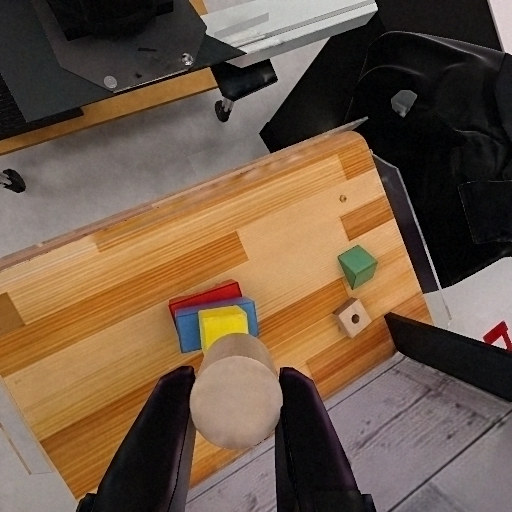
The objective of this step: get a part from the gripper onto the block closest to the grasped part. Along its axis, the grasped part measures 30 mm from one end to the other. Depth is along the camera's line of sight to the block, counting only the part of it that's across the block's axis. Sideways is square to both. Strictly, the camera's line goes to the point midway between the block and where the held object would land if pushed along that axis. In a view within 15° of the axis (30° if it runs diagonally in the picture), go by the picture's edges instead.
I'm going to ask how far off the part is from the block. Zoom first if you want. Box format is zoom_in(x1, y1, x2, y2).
zoom_in(140, 230, 330, 420)
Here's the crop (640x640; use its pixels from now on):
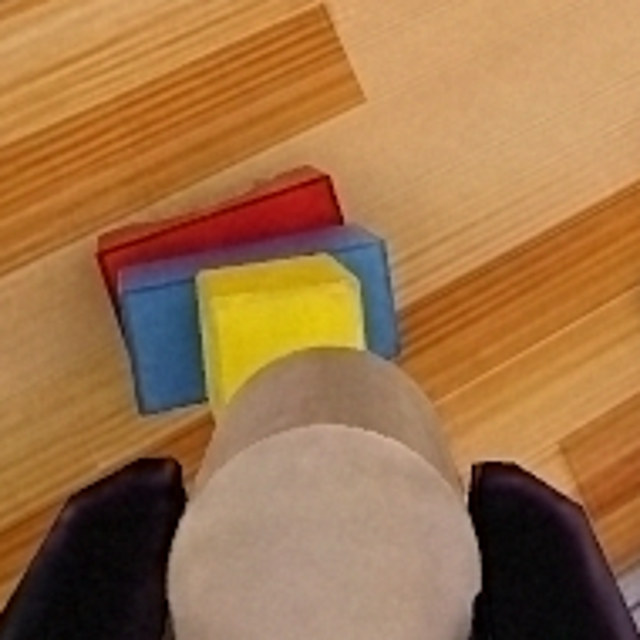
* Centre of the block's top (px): [292, 362]
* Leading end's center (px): [328, 462]
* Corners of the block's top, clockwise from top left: [207, 301], [360, 278], [373, 420], [221, 449]
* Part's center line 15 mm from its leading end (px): [327, 514]
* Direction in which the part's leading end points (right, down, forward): [-0.05, 0.02, 1.00]
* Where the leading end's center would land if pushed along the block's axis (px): [248, 316]
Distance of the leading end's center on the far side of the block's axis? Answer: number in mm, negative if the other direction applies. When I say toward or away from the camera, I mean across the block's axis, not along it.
-12.5
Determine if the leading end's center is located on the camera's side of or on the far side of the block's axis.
Camera's side
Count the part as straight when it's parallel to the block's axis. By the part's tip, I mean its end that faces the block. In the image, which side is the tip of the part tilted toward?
Right
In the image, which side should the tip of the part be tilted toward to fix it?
Left
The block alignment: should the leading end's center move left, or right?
Right
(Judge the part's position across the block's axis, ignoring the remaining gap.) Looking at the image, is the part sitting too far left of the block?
Yes
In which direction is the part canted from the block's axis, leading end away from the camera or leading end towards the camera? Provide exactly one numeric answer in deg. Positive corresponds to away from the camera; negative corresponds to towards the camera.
8
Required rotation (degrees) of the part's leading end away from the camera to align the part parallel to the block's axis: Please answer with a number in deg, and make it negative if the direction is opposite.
-8
